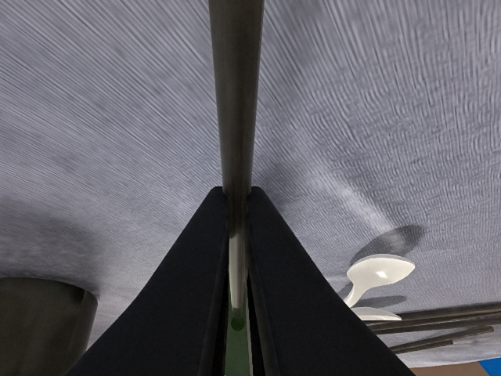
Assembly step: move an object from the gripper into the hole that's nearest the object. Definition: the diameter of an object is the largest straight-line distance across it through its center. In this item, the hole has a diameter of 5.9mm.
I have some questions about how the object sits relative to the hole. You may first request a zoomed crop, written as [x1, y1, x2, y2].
[190, 260, 290, 360]
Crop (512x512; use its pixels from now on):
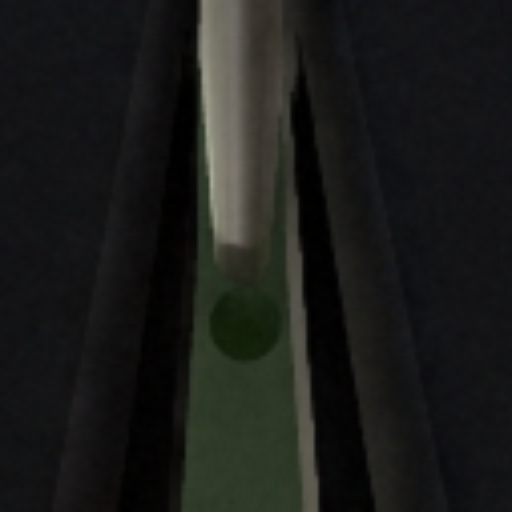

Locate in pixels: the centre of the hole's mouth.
(245, 323)

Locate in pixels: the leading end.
(242, 260)

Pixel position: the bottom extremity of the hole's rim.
(244, 362)

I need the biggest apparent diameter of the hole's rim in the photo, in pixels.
77

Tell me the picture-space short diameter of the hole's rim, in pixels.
72

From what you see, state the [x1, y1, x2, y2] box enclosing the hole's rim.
[209, 286, 281, 362]

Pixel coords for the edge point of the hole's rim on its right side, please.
(281, 323)

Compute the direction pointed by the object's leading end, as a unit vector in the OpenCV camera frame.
[-0.03, 0.59, 0.81]

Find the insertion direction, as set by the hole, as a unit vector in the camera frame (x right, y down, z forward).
[-0.05, 0.62, 0.79]

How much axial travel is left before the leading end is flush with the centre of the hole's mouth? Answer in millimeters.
Can't tell exactly when looking along the axis: probably 0 to 12 mm. A side view would settle it.

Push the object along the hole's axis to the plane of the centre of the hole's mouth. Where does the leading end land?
(242, 269)

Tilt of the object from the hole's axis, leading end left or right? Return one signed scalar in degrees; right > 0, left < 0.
+0.7

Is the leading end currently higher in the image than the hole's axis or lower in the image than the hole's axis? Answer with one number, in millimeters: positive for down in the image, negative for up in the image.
-4.3

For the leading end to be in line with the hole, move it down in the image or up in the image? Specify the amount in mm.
4.3 mm down

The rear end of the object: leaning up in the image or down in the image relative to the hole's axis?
down

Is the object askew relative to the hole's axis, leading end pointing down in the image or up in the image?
up

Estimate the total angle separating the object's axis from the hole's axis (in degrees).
2.2

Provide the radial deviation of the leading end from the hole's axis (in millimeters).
4.3
